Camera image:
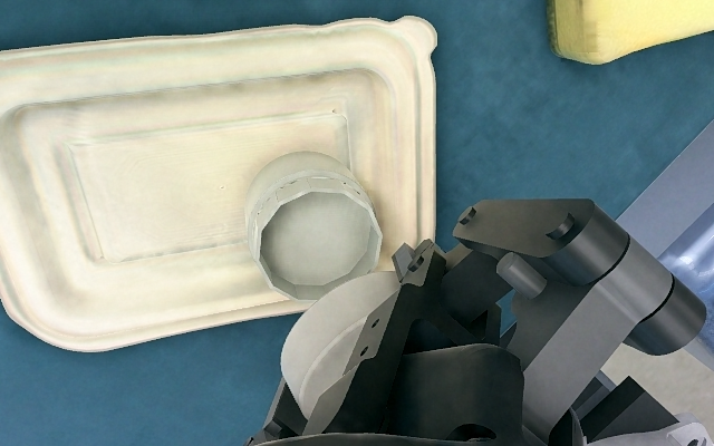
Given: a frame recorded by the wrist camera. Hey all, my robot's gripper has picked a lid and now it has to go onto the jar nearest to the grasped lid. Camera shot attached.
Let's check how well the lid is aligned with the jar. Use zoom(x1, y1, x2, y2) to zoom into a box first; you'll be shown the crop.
zoom(120, 46, 520, 446)
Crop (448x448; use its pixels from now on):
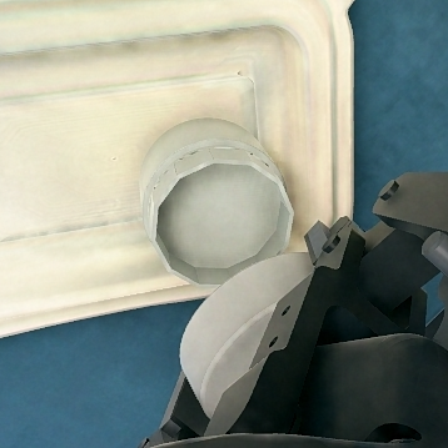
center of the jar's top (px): [224, 226]
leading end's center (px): [263, 322]
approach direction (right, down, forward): [-0.22, -0.38, 0.90]
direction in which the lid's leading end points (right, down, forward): [-0.48, -0.55, 0.69]
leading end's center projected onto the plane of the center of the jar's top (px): [244, 273]
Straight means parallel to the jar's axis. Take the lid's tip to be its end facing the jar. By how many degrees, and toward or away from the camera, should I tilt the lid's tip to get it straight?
18 degrees, away from the camera.
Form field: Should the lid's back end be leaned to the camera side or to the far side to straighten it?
The back end should be leaned 18° to the camera side.
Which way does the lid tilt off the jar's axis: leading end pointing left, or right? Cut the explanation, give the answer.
left
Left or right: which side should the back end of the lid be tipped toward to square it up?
Left
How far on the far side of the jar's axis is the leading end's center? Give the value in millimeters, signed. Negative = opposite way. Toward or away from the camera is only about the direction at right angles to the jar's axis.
20
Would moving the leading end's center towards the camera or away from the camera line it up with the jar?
towards
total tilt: 21°
